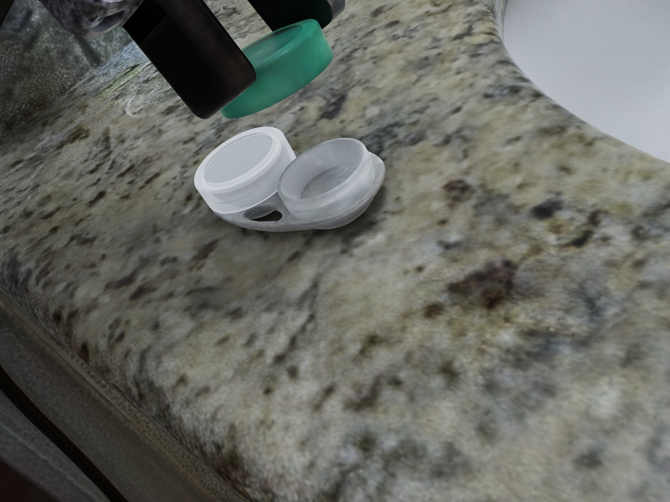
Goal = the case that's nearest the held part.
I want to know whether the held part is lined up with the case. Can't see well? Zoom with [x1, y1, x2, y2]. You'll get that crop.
[180, 0, 420, 240]
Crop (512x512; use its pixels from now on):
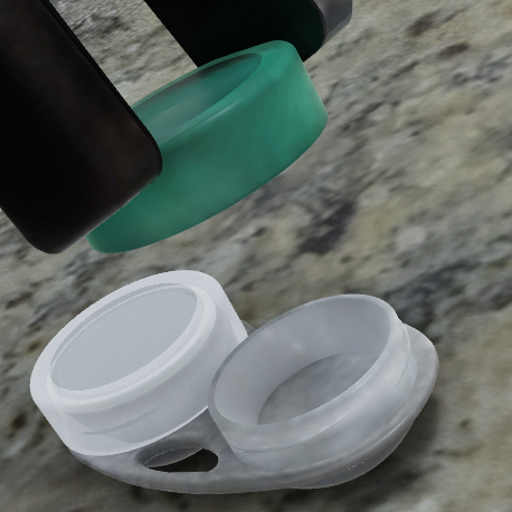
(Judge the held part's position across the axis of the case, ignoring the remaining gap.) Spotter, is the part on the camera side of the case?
Yes
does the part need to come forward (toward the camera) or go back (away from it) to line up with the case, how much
back, 2.9 mm
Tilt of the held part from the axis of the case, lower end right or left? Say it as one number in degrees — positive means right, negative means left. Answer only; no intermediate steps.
1
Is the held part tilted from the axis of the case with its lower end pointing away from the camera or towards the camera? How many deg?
8 degrees towards
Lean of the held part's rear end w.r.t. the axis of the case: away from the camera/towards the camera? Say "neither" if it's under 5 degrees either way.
away
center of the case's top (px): [300, 359]
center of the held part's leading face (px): [208, 180]
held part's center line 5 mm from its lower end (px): [186, 141]
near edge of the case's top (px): [326, 408]
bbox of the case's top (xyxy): [205, 292, 397, 430]
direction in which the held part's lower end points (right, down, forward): [0.45, 0.76, 0.46]
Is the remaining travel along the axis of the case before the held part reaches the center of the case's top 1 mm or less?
no
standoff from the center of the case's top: 27.7 mm
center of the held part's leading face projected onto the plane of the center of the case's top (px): [310, 366]
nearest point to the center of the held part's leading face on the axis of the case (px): [198, 174]
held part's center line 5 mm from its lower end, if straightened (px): [188, 142]
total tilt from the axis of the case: 8 degrees
